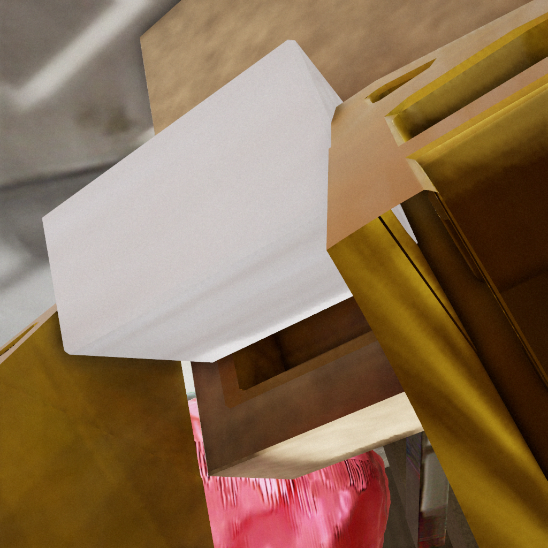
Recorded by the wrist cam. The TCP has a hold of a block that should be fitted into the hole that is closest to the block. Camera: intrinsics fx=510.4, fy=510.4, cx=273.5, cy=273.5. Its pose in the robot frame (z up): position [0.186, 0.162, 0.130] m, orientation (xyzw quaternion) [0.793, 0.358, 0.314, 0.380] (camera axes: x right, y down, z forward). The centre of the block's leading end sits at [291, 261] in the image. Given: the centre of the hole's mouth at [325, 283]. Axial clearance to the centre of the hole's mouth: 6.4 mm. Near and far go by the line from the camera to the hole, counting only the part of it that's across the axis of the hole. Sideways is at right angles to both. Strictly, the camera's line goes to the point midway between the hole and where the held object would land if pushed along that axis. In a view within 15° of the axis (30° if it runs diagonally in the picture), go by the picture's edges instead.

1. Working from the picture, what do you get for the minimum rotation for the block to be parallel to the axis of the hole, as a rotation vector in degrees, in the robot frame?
[0, -11, 1]
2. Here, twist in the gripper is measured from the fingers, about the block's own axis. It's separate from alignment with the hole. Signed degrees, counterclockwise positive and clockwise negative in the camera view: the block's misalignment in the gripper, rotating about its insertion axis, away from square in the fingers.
-2°
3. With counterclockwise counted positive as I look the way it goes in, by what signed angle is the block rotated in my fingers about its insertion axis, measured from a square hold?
-2°
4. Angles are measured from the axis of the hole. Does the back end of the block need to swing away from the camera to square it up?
Yes
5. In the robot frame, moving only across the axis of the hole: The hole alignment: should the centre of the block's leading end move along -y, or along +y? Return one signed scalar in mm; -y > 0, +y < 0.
-1
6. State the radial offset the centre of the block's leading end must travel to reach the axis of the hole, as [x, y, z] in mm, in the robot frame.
[0.0, 1.5, 2.3]
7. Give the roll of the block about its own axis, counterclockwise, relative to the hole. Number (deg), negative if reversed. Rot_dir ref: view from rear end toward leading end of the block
-1
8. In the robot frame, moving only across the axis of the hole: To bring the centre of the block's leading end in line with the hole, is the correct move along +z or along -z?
+z
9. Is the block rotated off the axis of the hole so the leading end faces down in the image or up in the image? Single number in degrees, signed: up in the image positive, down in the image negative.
+5
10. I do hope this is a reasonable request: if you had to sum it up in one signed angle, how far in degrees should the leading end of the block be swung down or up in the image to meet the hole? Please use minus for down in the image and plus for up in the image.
-5°
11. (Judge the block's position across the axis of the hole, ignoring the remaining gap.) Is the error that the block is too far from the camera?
Yes
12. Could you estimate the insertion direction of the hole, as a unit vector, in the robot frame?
[1.00, 0.00, 0.00]
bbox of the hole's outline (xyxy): [218, 169, 474, 392]
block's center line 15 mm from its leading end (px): [234, 235]
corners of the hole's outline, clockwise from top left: [218, 285], [415, 169], [474, 281], [240, 392]
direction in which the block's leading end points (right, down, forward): [0.48, 0.18, 0.86]
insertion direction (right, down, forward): [0.55, 0.33, 0.77]
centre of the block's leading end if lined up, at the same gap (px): [304, 269]
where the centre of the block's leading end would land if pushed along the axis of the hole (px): [313, 275]
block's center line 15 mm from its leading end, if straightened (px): [227, 217]
